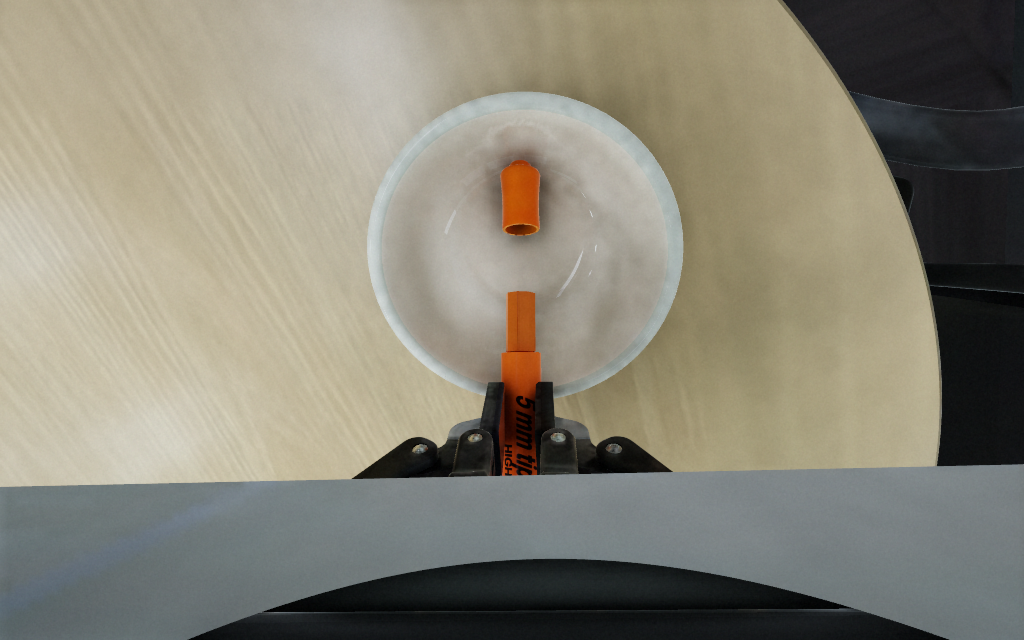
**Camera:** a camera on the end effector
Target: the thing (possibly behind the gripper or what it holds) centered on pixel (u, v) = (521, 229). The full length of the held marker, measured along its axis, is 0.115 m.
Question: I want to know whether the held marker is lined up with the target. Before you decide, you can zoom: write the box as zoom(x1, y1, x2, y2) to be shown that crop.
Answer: zoom(440, 160, 660, 380)
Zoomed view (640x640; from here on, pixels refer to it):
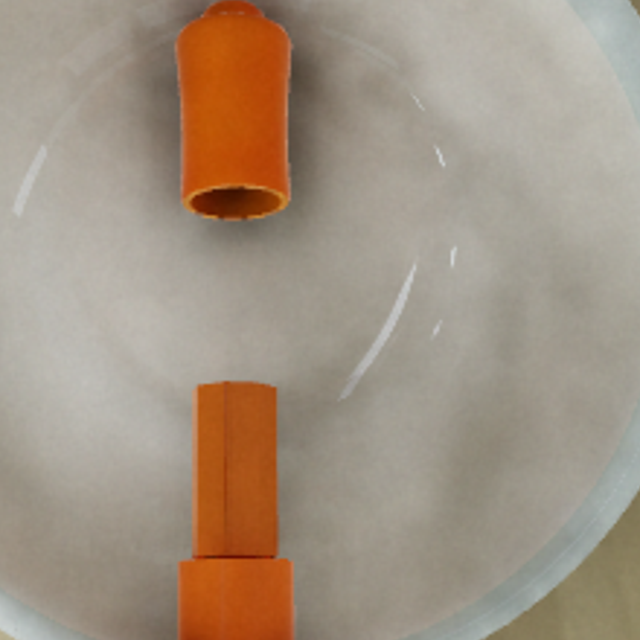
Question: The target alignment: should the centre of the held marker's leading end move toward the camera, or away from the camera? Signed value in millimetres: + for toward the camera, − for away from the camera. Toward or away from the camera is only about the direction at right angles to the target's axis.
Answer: -1.8
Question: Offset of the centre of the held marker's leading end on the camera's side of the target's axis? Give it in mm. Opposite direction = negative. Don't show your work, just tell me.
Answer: +1.8
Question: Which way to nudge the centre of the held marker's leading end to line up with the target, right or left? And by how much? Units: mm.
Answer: Right, 0.6 mm
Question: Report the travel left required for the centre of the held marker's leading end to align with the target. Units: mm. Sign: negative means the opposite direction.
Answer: -0.6
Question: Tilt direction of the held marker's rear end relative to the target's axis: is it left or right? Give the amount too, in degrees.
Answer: Left, 0.4°
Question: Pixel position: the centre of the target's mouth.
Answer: (235, 202)
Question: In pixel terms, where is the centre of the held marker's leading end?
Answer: (234, 389)
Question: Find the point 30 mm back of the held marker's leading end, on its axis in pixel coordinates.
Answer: (235, 581)
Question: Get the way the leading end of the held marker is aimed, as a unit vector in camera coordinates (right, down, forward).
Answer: [0.00, -0.99, 0.13]
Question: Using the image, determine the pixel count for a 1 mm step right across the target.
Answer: 6.2
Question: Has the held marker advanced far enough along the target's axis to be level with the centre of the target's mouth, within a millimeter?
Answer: No
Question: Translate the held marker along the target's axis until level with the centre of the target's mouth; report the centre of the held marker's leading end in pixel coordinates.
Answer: (231, 199)
